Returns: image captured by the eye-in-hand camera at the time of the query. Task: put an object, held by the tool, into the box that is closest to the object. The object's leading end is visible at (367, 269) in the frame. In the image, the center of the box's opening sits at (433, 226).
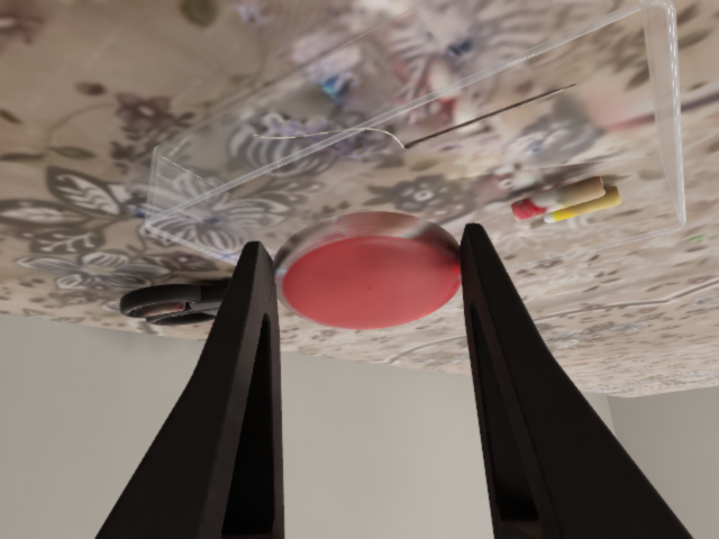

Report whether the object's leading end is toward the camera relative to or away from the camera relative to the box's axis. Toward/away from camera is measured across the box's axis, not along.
away
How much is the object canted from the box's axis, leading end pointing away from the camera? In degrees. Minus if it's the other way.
12
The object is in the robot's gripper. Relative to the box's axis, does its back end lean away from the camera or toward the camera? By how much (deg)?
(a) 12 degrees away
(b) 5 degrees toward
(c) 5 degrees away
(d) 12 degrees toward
d
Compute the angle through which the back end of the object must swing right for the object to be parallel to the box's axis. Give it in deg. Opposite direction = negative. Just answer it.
-1
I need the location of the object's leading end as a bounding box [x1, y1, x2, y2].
[271, 208, 462, 314]
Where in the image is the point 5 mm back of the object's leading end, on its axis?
(368, 286)
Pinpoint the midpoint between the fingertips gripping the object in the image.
(364, 243)
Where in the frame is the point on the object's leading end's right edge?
(462, 258)
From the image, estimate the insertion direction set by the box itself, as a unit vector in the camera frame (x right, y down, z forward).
[-0.06, -0.93, 0.37]
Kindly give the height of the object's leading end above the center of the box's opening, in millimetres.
5.9
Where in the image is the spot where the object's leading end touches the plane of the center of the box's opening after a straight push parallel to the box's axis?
(366, 247)
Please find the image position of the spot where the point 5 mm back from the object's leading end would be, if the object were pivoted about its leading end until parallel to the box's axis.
(368, 287)
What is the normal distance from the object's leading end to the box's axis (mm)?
18.9
